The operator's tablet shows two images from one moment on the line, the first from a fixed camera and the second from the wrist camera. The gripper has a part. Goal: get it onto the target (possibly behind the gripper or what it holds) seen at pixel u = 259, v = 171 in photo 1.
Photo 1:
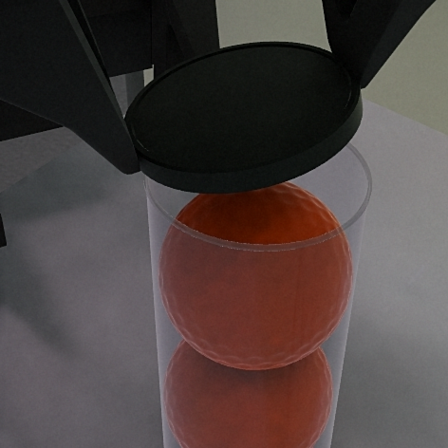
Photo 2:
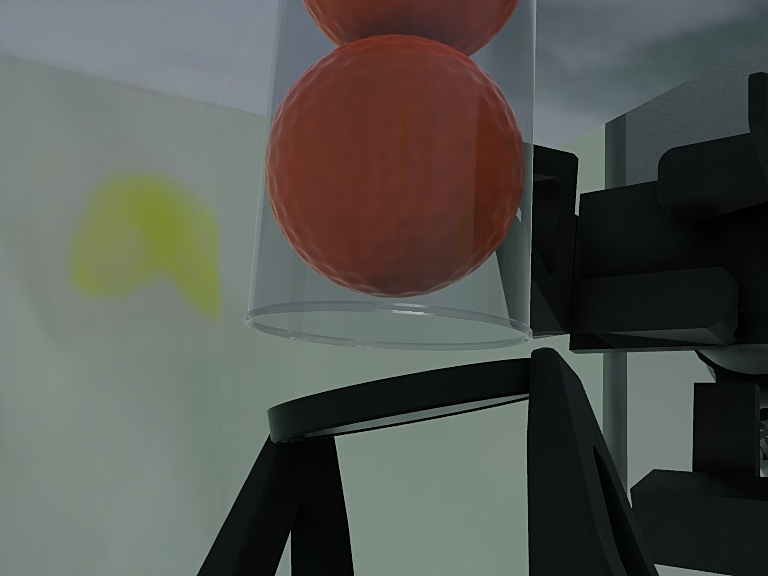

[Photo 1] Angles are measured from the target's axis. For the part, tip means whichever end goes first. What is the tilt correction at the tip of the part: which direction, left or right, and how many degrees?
Left, 13°
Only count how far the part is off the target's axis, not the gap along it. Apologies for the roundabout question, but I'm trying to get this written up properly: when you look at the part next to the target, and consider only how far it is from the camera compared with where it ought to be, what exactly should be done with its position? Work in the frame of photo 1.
Move it closer to the camera
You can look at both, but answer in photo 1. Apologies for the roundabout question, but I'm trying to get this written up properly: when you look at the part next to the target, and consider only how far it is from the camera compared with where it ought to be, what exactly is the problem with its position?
It's too far from the camera
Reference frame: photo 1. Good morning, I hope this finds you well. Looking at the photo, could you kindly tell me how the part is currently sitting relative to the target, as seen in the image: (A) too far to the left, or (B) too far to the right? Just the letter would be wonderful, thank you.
A
